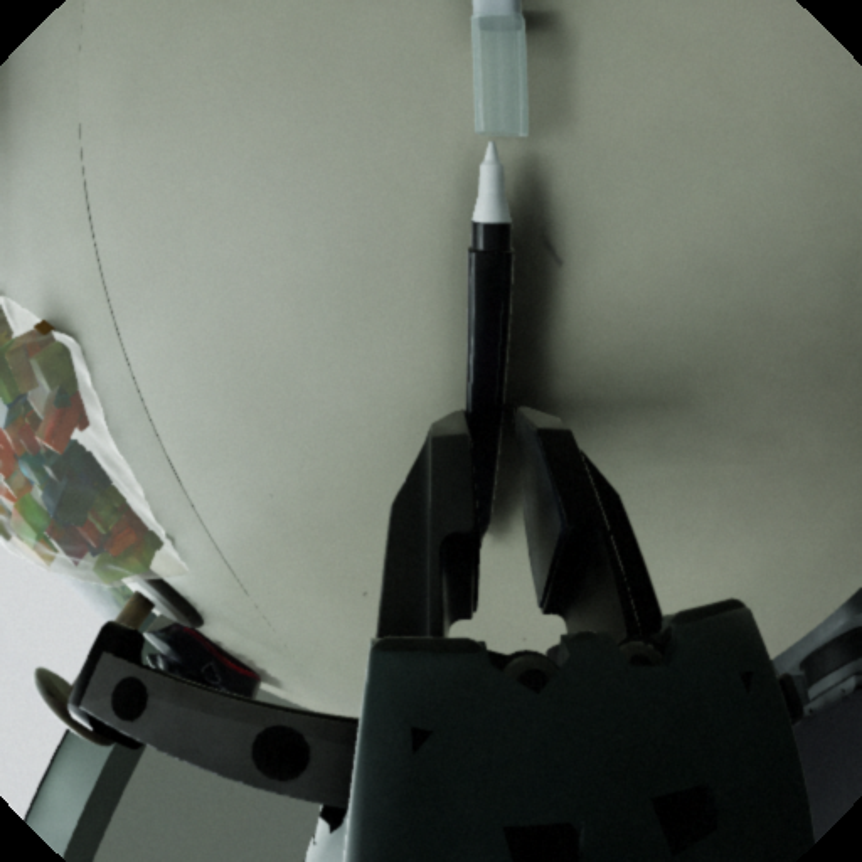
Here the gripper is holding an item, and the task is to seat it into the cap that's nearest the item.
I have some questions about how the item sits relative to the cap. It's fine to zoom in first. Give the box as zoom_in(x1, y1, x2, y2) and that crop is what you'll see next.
zoom_in(420, 90, 590, 260)
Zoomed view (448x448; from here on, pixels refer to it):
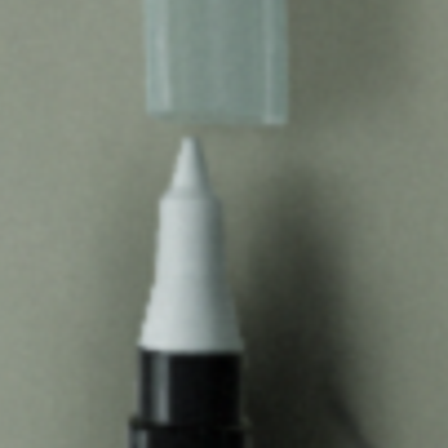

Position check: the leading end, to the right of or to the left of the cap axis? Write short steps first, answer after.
Leading end at (191, 135), cap at (218, 118)
Gap along the axis ≈ 1.7 mm
Pushed straight in, it lands at (191, 115)
Its miss has a component of 27.4 px to the left
Scale that way ≈ 13.24 px/mm
Offset = 27.4 / 13.24 = 2.1 mm
So: left

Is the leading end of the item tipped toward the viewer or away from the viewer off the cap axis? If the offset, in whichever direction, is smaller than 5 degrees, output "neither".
neither
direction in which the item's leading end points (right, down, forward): [-0.03, -0.79, -0.61]
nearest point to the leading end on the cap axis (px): (219, 138)
